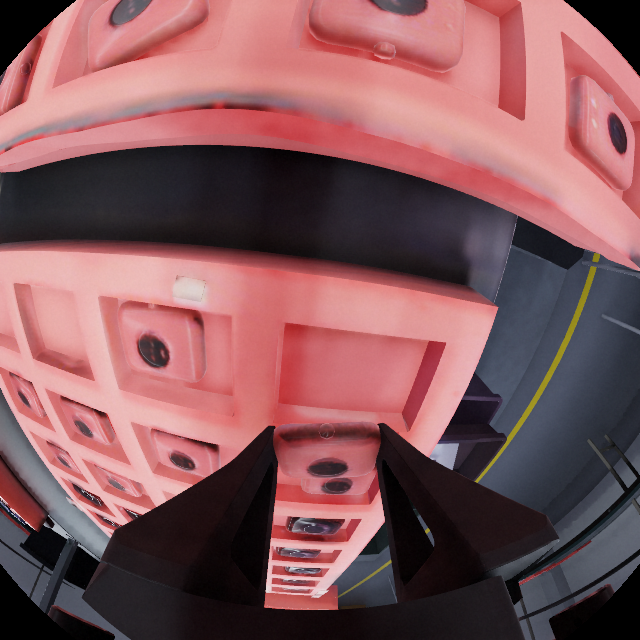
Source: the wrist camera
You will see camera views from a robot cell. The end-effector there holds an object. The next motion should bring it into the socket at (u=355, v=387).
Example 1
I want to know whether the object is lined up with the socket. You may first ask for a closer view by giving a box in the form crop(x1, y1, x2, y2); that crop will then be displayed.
crop(230, 210, 550, 530)
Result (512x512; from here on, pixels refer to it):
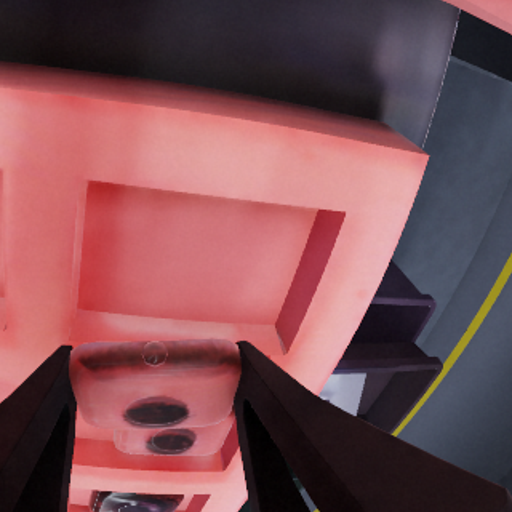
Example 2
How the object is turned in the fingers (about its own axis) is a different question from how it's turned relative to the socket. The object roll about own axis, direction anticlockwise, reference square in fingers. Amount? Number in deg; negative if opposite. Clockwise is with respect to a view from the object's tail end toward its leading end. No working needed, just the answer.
0.8
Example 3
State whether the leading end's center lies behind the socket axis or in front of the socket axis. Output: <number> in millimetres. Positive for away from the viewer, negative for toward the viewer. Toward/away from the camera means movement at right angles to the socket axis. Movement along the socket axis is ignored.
23
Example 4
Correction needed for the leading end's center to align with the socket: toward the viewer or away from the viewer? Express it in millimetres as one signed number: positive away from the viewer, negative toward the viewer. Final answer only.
-23
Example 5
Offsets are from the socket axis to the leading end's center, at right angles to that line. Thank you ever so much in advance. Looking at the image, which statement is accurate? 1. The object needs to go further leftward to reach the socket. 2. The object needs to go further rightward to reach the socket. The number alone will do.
2
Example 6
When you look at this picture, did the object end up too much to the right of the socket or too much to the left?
left
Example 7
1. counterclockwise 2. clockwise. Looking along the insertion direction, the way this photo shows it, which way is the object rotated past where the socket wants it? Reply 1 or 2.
1
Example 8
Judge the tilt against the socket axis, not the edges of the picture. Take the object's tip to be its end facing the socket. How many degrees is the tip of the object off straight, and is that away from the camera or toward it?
8.7°, toward the camera
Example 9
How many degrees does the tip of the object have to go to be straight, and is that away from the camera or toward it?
8.7°, away from the camera
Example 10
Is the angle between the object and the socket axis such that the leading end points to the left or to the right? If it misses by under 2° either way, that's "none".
none
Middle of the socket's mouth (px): [200, 284]
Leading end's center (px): [154, 376]
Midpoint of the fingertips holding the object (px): [154, 362]
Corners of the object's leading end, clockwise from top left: [65, 338], [242, 333], [226, 401], [84, 406]
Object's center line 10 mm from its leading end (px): [155, 409]
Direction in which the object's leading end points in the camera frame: [-0.01, -0.54, 0.84]
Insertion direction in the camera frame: [-0.01, -0.41, 0.91]
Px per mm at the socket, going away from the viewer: 3.2
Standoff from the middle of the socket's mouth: 7 mm
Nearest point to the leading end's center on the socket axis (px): [204, 304]
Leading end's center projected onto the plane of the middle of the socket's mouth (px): [154, 355]
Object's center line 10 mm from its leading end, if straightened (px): [156, 406]
